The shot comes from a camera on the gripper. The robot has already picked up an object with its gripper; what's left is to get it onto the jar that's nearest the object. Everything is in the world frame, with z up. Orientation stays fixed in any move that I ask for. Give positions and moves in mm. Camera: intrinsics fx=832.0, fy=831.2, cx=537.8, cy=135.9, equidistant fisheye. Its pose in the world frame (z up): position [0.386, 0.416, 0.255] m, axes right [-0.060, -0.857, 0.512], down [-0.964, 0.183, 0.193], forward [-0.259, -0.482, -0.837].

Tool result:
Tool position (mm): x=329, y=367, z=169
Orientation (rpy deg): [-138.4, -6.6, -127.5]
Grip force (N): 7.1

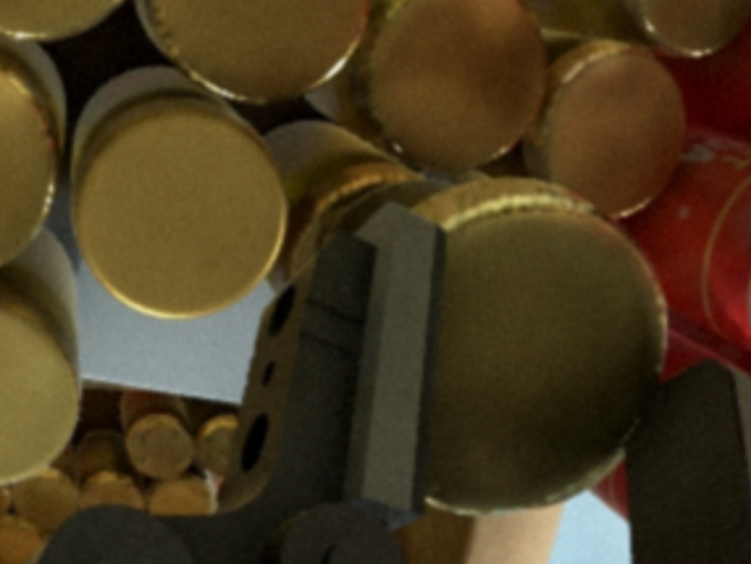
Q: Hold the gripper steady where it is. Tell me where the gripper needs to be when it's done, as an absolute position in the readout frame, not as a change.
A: x=329, y=367, z=169
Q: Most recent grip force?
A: 7.1 N
